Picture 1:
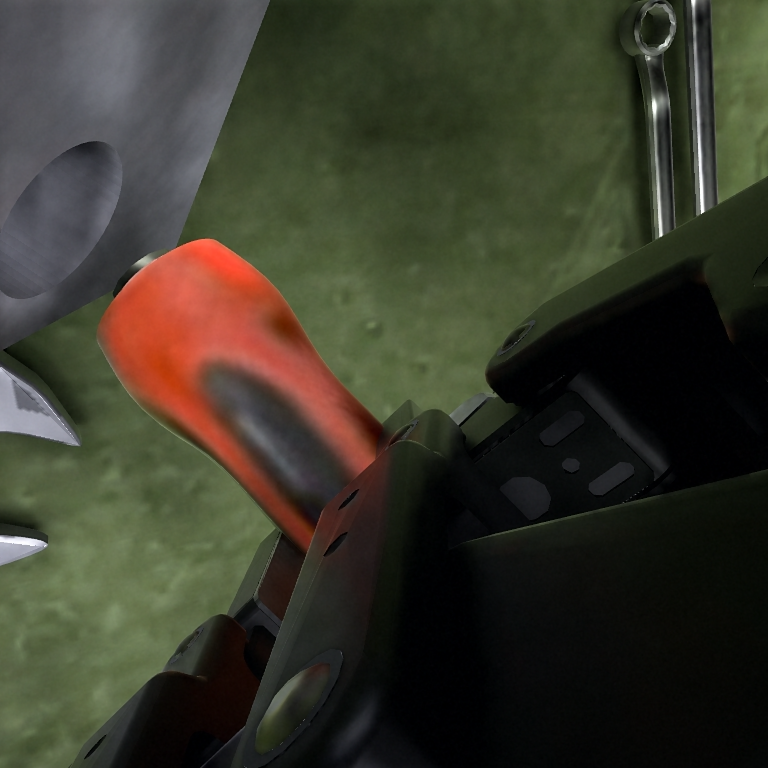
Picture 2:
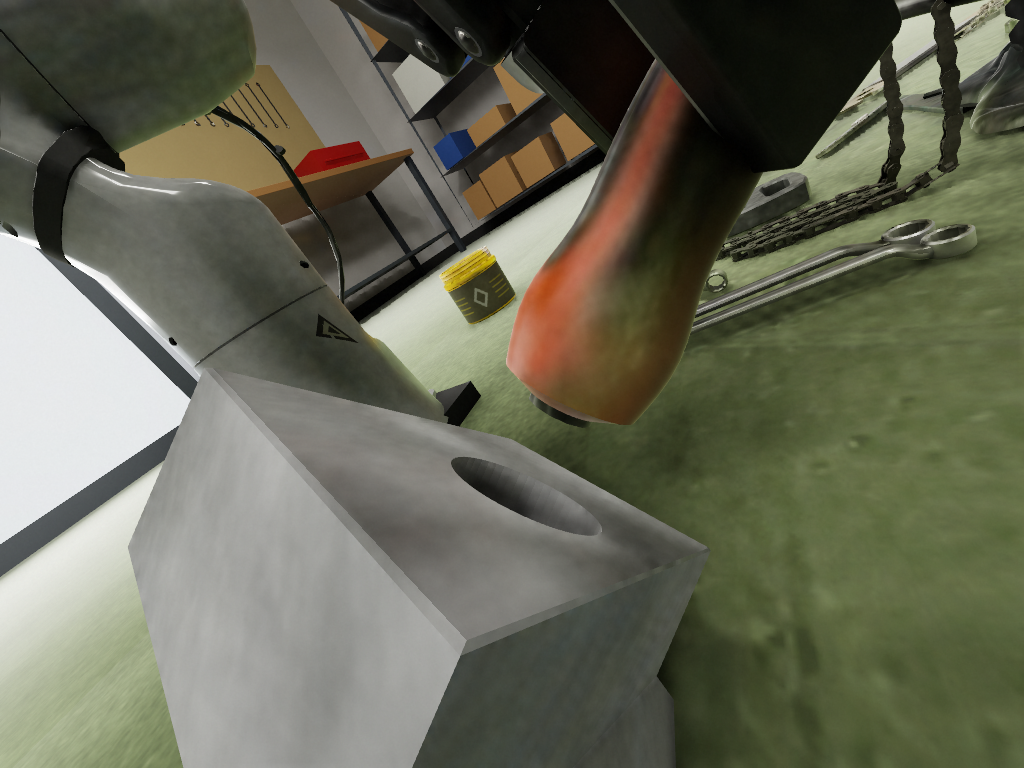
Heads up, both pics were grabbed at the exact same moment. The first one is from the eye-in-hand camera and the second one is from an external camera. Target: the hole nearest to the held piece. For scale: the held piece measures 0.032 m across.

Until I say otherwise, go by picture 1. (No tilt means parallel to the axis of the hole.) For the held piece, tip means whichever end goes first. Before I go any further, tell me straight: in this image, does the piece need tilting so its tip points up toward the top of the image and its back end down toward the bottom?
No
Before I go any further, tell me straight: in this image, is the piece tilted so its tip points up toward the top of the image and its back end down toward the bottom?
Yes
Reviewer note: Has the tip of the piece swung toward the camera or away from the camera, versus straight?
The tip has swung 3° away from the camera.
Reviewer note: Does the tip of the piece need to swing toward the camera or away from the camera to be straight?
The tip needs to swing 3° toward the camera.
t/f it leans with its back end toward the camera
true
